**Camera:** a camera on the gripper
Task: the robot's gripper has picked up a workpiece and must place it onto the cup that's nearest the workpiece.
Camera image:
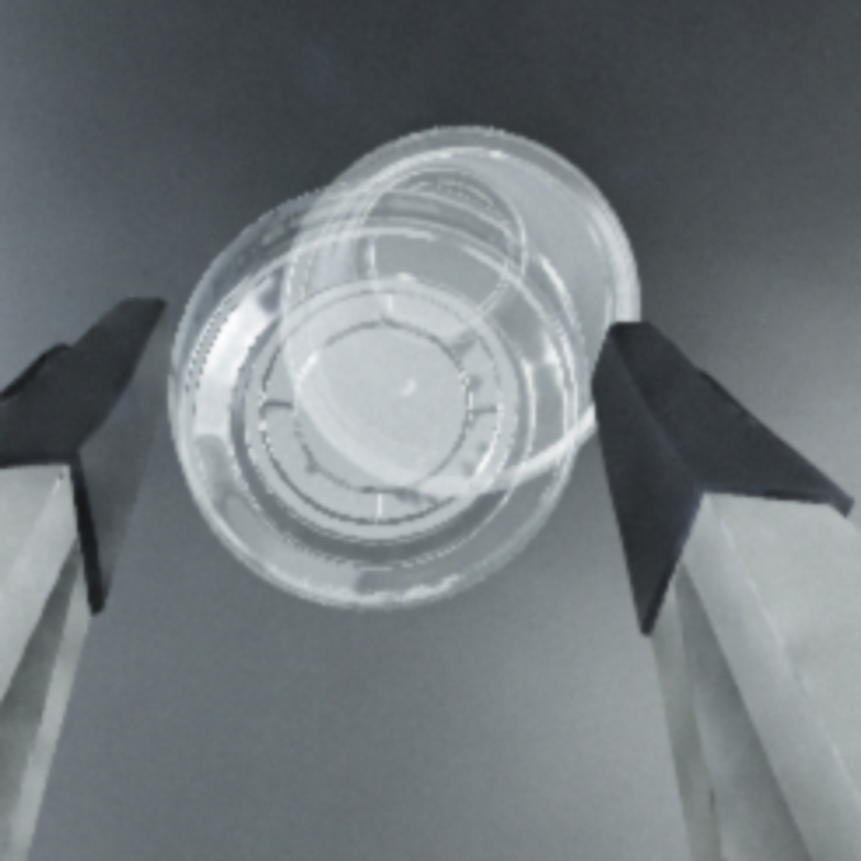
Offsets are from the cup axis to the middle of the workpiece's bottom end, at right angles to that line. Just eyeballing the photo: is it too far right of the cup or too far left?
It's too far left.

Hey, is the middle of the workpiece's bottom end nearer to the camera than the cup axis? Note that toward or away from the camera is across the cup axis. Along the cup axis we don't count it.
No

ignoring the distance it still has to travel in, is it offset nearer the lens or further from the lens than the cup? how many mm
further from the lens, 4.2 mm

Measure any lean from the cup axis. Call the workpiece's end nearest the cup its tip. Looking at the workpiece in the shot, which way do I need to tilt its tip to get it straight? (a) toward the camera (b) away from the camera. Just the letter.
b
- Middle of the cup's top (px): (463, 311)
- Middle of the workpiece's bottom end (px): (380, 388)
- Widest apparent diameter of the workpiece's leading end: 423 px
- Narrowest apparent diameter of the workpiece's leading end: 409 px
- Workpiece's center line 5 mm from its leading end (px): (381, 408)
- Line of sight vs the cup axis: 15 degrees
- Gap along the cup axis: 6.8 mm
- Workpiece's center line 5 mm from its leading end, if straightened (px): (382, 403)
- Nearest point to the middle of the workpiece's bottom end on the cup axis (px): (468, 326)
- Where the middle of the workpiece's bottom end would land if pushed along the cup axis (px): (379, 370)
